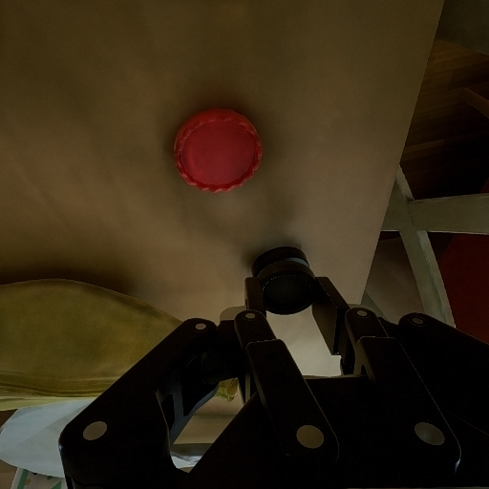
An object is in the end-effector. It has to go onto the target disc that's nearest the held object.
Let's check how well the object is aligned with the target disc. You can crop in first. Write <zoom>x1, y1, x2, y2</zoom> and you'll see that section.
<zoom>230, 230, 340, 340</zoom>
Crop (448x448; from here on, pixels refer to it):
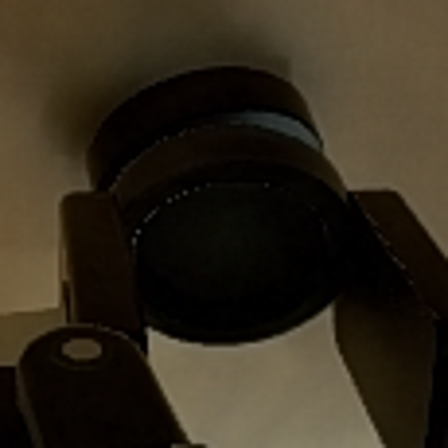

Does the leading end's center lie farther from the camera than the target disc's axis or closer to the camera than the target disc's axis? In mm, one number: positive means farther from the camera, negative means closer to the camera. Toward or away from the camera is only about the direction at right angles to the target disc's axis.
-3

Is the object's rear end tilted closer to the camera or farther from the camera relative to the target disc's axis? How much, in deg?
closer, 15°

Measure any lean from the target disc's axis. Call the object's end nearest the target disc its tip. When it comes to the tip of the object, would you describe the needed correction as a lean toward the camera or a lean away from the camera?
Toward

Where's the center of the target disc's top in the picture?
(211, 185)

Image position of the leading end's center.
(224, 218)

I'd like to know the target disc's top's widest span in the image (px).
236 px

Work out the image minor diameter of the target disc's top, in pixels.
134 px

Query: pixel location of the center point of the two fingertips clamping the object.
(225, 259)

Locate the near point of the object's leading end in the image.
(198, 125)

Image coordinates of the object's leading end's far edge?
(248, 303)

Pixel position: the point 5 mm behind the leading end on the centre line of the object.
(229, 246)

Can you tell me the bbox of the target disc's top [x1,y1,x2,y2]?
[96, 108, 325, 254]

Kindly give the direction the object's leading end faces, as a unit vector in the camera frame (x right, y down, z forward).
[-0.01, -0.58, 0.82]

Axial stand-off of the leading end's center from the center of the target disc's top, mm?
8 mm

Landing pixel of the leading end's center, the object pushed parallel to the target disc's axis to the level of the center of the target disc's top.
(209, 171)

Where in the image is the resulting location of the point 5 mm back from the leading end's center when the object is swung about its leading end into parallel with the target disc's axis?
(235, 251)

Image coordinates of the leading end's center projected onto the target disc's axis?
(226, 232)

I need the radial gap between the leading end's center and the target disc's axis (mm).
3 mm
